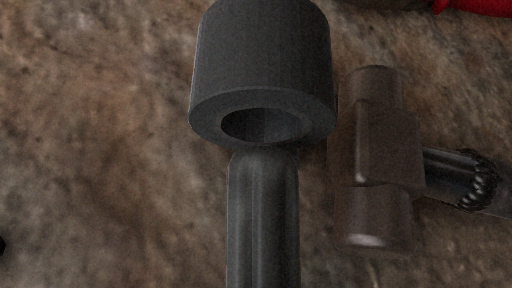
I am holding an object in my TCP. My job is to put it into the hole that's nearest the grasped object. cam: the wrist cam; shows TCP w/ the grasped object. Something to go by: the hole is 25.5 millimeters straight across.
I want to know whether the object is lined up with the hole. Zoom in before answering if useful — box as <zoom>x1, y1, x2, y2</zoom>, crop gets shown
<zoom>190, 58, 420, 288</zoom>
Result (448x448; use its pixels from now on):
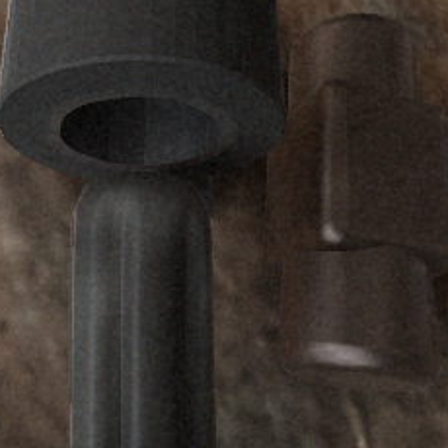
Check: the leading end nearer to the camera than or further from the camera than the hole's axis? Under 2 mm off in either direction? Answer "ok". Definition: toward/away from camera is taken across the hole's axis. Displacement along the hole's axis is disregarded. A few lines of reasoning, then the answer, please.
Leading end at [139, 181], hole at [139, 135]
Gap along the axis ≈ 6.8 mm
Pushed straight in, it lands at [140, 142]
Its miss has a component of 6.8 px further from the camera
Scale that way ≈ 2.58 px/mm
Offset = 6.8 / 2.58 = 2.6 mm
Answer: Further
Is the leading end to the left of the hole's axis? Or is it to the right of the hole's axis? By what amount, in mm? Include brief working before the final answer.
Leading end at [139, 181], hole at [139, 135]
Gap along the axis ≈ 6.8 mm
Pushed straight in, it lands at [140, 142]
Its miss has a component of 1.1 px to the right
Scale that way ≈ 6.25 px/mm
Offset = 1.1 / 6.25 = 0.2 mm
Answer: Right, 0.2 mm
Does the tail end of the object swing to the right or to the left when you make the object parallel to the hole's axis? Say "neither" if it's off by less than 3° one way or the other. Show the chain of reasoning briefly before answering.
Leading end at [139, 181]
30 mm back along its center line: [141, 383]
If it were straight, that would be at [135, 383]
The difference has a component of 5.1 px to the right
At about 7.2 px/mm, that's 5.1 / 7.2 = 0.7 mm
Its tail end leans asin(0.7 / 30) = 1° that way, so its leading end points to the left
Answer: neither
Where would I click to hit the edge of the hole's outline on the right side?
[221, 136]
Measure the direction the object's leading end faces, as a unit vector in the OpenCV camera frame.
[0.00, -0.92, 0.38]
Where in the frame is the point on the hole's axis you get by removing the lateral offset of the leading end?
[138, 175]
